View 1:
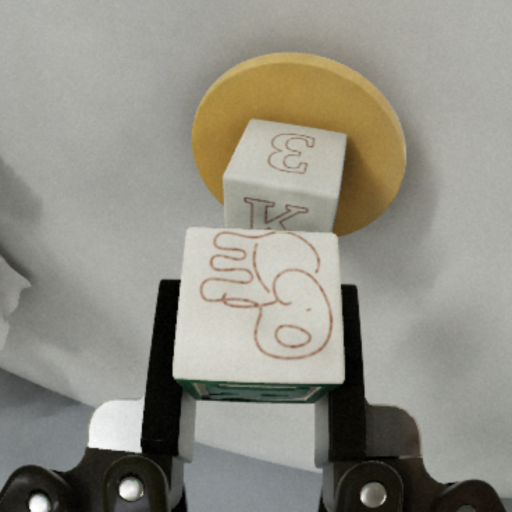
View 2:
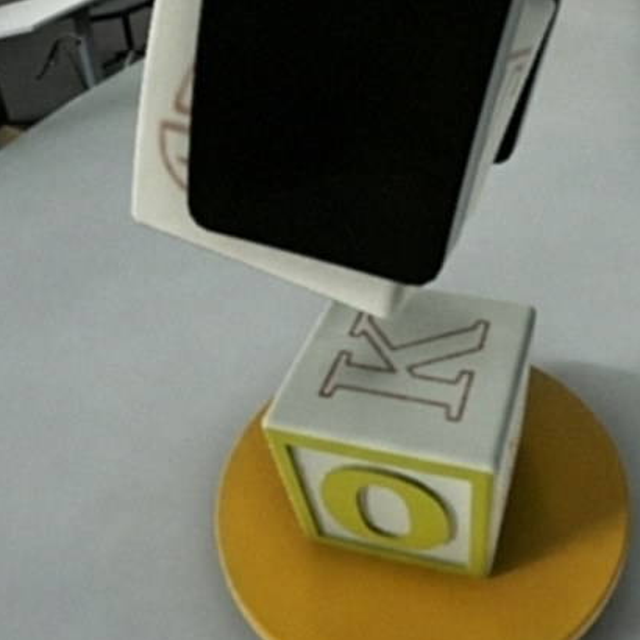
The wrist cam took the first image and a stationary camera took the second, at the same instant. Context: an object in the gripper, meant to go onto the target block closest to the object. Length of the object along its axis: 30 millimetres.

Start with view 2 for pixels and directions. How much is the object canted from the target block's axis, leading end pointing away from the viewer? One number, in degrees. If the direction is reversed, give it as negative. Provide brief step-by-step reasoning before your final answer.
If it were straight, the object would be seen about 59° from end-on
It's seen about 64° from end-on
Its tail end leans 64 - 59 = 5° away from the viewer, so its leading end points toward the viewer
So: -5

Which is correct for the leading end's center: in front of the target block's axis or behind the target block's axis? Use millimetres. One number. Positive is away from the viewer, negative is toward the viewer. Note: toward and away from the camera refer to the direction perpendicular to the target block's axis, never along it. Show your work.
View 2: leading end at (316, 216), target block at (407, 356)
View 1: leading end at (259, 260), target block at (276, 227)
Let g be the gap along the axis, d the offset away from view 2's camera, and s the offset to the right in view 2
s ≈ -9.1 mm
In view 2 it looks 16.7 mm out along the axis: 0.71 g + 0.71 d + 0.06 s = 16.7
In view 1 it looks 8.1 mm out along the axis: 0.72 g - 0.37 d + 0.58 s = 8.1
Solving: g = 20.5 mm, d = 3.8 mm
So: 3.8

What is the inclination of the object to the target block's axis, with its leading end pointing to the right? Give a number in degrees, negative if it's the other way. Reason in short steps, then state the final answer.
Leading end at (316, 216)
10 mm back along its center line: (336, 134)
If it were straight, that would be at (306, 137)
The difference has a component of 29.7 px to the right
At about 9.55 px/mm, that's 29.7 / 9.55 = 3.1 mm
Its tail end leans asin(3.1 / 10) = 18° that way, so its leading end points to the left
So: -18
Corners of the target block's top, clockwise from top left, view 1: (221, 175), (339, 196), (323, 272), (224, 253)
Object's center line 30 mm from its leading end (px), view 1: (255, 393)
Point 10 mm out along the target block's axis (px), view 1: (268, 254)
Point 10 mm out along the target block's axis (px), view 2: (403, 297)
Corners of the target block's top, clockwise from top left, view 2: (342, 271), (539, 302), (499, 473), (255, 424)
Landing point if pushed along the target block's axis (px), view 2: (337, 346)
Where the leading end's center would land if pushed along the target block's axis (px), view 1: (277, 200)

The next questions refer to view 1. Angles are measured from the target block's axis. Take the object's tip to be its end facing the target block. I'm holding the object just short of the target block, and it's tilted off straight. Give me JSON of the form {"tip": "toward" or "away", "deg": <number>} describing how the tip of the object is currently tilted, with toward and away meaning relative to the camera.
{"tip": "toward", "deg": 13}
